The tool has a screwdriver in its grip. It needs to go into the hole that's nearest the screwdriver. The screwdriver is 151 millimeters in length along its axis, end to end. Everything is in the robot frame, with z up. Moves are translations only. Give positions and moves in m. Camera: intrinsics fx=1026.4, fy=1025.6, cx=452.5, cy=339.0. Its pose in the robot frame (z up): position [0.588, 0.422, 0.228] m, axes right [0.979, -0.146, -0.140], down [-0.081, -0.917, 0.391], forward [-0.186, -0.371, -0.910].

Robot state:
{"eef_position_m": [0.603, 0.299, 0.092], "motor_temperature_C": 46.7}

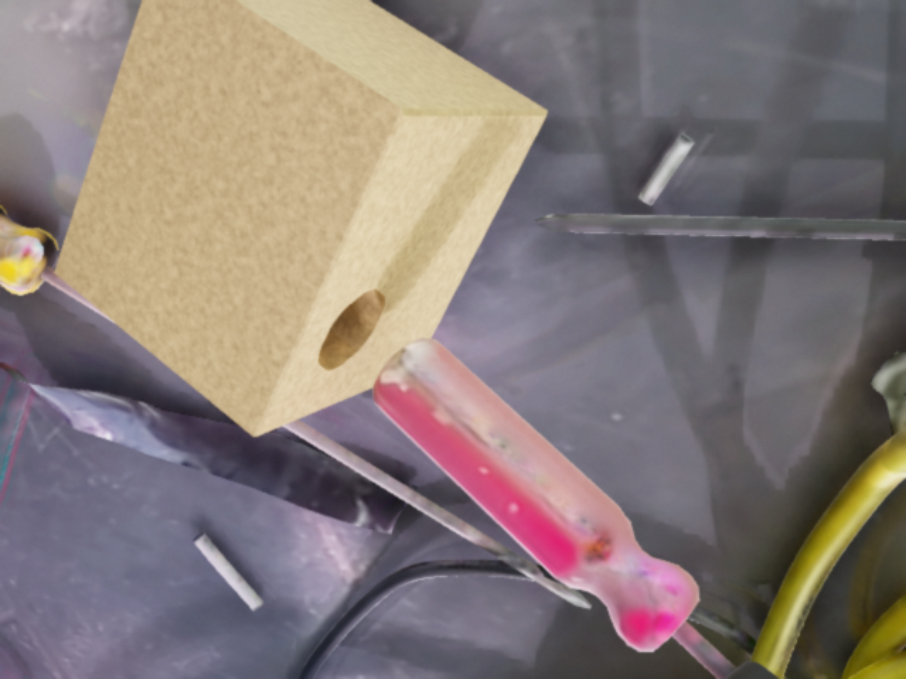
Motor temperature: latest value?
46.7 C
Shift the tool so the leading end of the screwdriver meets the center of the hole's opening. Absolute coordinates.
[0.597, 0.306, 0.093]
